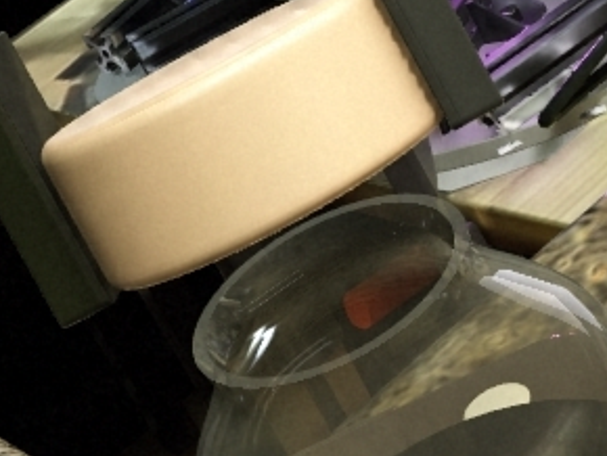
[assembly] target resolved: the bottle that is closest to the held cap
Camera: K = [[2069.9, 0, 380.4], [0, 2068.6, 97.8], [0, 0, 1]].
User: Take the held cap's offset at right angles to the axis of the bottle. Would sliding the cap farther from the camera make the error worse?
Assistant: No
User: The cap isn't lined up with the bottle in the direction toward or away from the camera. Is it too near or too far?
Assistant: Too near
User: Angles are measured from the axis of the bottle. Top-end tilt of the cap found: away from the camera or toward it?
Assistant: The top end is tilted 17° away from the camera.
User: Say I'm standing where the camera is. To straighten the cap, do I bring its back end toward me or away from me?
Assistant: Toward
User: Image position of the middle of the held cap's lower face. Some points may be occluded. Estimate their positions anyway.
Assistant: [283, 197]
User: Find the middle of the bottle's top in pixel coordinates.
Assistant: [328, 285]
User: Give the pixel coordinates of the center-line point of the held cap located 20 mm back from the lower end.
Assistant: [210, 63]
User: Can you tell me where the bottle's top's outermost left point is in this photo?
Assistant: [192, 360]
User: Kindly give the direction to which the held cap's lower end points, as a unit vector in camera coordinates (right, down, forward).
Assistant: [0.47, 0.87, 0.12]
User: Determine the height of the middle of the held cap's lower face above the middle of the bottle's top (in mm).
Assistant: 15.9 mm
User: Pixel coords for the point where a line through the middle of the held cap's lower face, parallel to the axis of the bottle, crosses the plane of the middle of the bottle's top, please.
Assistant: [335, 291]
